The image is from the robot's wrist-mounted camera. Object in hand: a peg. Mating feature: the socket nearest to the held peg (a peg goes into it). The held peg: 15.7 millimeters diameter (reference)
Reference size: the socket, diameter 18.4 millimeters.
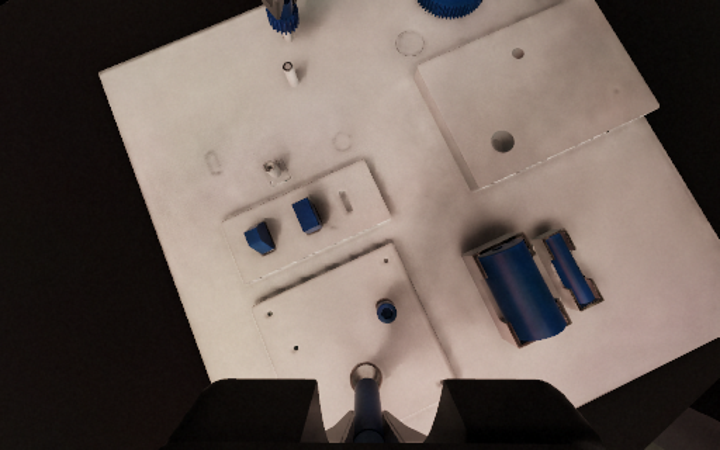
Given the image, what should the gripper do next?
Shift the peg 1.9 mm closer to the camera. Then slide it straight in.
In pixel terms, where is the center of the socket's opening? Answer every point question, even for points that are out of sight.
(366, 379)
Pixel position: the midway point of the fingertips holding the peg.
(366, 418)
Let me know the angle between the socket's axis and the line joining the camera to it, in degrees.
24°
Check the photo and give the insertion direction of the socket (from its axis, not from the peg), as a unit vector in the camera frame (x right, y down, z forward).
[0.00, 0.11, 0.99]
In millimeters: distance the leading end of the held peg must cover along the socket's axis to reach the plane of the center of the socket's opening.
10.6 mm
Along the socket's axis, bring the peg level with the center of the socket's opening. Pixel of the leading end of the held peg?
(366, 382)
